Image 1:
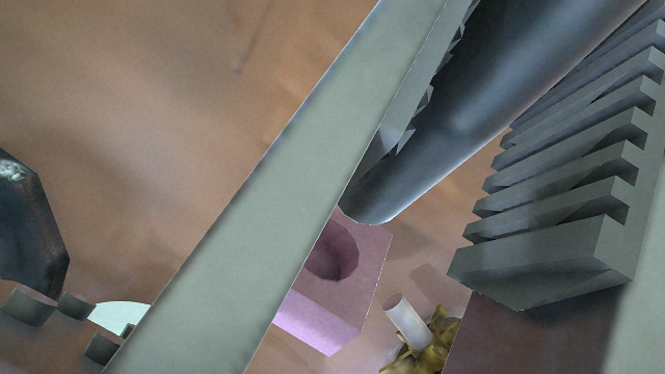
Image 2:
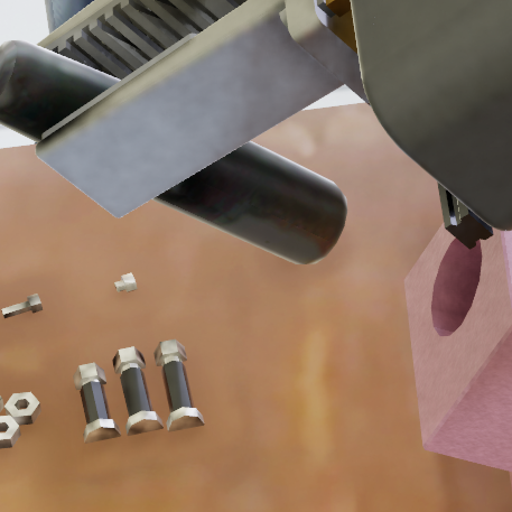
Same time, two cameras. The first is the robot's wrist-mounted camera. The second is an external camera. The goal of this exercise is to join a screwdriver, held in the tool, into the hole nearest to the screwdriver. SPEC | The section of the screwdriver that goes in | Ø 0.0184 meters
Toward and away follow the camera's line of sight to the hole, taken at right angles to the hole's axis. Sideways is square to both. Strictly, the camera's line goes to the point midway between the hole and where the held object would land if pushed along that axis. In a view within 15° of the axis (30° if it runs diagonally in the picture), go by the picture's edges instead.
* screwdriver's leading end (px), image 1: x=360, y=196
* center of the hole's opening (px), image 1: x=327, y=247
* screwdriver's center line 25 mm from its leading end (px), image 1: x=412, y=138
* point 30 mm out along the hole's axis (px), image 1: x=374, y=191
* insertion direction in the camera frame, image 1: [-0.43, 0.59, 0.68]
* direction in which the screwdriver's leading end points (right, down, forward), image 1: [-0.34, 0.47, 0.81]
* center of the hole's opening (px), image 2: x=456, y=282
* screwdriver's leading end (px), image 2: x=328, y=229
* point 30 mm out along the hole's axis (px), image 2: x=324, y=246
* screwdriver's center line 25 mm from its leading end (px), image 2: x=225, y=183
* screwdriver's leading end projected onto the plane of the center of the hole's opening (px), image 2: x=476, y=269
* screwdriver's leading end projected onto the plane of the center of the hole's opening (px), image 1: x=307, y=260

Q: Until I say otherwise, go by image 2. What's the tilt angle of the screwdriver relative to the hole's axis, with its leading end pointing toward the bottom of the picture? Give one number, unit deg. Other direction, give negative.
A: 7

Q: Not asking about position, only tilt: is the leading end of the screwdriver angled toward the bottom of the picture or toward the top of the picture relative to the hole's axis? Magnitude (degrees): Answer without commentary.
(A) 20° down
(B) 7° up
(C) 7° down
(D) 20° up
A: C

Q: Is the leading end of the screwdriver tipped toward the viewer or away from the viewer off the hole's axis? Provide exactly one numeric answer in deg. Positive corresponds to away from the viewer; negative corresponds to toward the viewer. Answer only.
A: 8

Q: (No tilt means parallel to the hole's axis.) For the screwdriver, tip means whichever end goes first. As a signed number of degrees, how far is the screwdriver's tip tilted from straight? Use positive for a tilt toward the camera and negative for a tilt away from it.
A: -8°

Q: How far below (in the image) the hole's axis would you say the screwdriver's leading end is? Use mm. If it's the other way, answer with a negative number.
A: -4

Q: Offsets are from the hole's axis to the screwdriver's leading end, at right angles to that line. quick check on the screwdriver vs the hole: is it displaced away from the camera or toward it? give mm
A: toward the camera, 8 mm

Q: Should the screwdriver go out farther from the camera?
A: Yes
